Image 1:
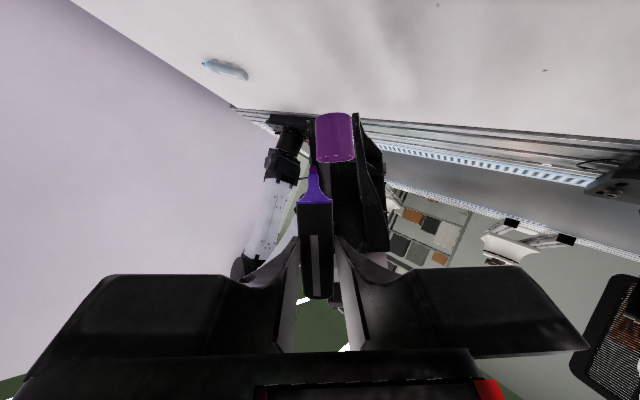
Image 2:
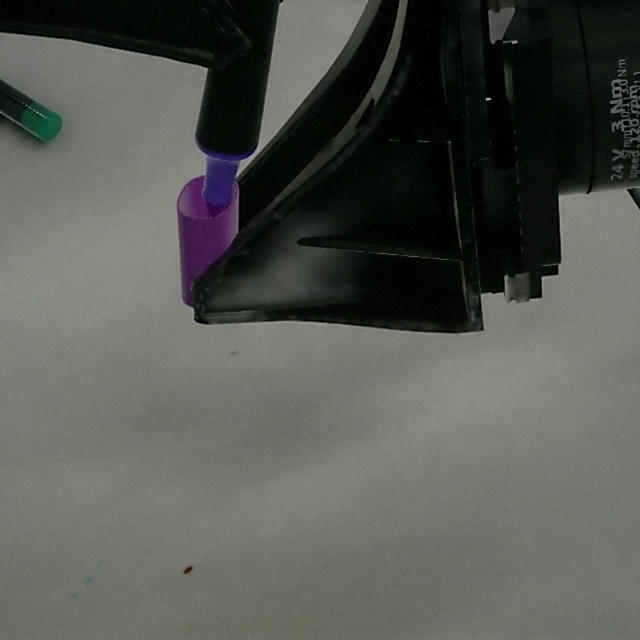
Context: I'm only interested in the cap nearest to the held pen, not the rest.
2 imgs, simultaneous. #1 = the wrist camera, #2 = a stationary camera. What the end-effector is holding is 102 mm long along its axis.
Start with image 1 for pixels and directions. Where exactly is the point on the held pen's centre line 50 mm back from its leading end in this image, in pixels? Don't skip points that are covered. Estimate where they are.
(315, 231)
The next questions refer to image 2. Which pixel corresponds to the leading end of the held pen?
(213, 218)
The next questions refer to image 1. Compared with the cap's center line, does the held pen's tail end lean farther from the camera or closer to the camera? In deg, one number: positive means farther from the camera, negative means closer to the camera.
10
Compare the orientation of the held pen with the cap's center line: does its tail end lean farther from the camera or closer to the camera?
farther
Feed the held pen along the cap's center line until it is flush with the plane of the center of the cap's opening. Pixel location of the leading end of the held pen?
(312, 162)
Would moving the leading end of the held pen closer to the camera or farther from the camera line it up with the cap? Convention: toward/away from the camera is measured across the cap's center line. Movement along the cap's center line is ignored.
closer
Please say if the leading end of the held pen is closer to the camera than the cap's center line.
no
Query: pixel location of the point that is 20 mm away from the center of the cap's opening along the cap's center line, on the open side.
(336, 186)
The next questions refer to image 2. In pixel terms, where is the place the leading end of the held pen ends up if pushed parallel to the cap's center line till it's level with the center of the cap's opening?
(213, 225)
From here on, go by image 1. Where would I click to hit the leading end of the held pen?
(312, 165)
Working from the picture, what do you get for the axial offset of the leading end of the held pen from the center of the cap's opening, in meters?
0.0023 m
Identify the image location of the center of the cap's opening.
(335, 159)
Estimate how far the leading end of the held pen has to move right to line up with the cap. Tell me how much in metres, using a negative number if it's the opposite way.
0.0166
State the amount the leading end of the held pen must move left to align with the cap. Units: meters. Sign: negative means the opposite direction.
-0.0166
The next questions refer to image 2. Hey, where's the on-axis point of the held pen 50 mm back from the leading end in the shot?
(241, 54)
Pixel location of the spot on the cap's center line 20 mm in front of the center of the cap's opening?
(205, 131)
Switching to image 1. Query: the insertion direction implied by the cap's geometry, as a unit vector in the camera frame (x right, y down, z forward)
[-0.05, -0.99, 0.09]
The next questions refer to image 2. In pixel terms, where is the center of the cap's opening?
(207, 196)
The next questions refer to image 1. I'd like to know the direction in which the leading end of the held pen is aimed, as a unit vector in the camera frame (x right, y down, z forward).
[-0.04, -1.00, -0.08]
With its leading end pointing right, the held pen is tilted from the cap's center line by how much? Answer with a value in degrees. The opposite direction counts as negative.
1
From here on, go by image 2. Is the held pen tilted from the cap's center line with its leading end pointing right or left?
left
